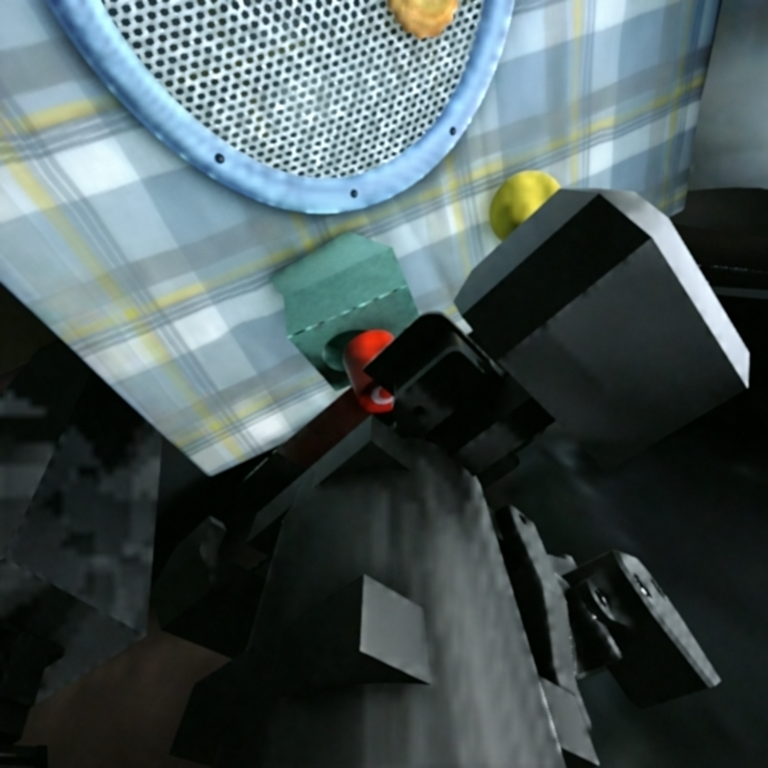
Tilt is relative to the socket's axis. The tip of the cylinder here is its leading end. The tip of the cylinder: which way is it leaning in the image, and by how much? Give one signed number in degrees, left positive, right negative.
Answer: 7°
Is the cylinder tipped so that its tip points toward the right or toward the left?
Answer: Its tip points toward the left.
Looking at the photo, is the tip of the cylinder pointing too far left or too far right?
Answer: It's pointing too far left.
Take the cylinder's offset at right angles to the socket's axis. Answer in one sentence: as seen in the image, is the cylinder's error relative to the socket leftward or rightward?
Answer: Its error is rightward.
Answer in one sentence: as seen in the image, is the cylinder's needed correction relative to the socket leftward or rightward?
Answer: Its needed correction is leftward.
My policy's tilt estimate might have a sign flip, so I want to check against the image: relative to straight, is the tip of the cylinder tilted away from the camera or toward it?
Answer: The tip is tilted away from the camera.
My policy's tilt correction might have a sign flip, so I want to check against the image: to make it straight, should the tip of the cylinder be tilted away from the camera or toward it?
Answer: The tip should be tilted toward the camera.
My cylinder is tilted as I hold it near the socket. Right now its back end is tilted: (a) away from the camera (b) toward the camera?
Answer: b
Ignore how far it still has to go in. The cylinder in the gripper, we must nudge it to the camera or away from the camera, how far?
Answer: Away from the camera, 3.4 mm.
